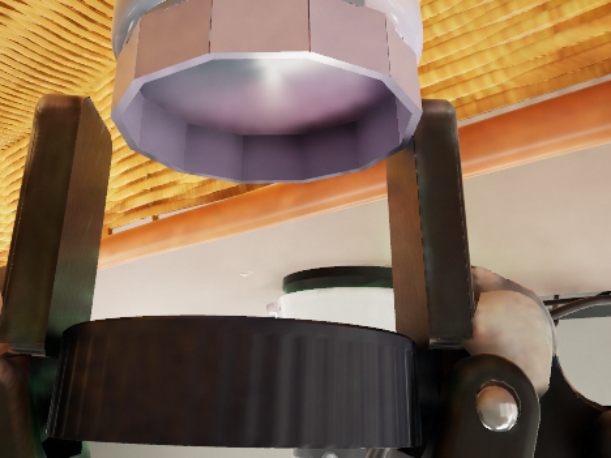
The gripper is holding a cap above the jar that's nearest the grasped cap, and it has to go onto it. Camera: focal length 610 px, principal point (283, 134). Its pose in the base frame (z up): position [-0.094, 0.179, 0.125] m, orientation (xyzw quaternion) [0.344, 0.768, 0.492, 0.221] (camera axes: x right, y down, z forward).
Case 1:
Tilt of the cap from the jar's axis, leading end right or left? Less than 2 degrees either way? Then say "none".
none
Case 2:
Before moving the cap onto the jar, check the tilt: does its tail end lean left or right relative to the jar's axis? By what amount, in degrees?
1 degree left
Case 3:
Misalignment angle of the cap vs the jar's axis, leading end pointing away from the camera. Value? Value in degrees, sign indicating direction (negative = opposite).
0
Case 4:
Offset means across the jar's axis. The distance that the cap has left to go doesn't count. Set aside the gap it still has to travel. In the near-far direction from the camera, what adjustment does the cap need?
Move it nearer the camera.
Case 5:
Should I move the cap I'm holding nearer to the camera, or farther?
I should move it nearer.
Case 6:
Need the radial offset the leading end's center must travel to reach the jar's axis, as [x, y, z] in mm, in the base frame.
[-13.1, -6.5, 0.0]
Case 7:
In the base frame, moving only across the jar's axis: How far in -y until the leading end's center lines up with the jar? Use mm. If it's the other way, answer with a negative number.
6.5
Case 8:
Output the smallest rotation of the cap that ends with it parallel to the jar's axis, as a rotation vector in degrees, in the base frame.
[-1, -1, 0]
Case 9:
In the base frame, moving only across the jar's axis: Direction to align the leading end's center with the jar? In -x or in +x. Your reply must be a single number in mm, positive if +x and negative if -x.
-13.1
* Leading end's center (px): (241, 339)
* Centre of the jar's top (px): (267, 132)
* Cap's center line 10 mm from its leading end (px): (238, 412)
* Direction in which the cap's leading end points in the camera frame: [0.02, -0.91, 0.42]
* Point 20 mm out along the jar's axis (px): (265, 265)
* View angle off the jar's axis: 65 degrees
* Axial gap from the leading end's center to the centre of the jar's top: 28.2 mm
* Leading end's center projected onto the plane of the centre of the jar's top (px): (246, 167)
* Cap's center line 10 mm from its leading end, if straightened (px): (239, 412)
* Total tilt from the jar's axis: 1 degree
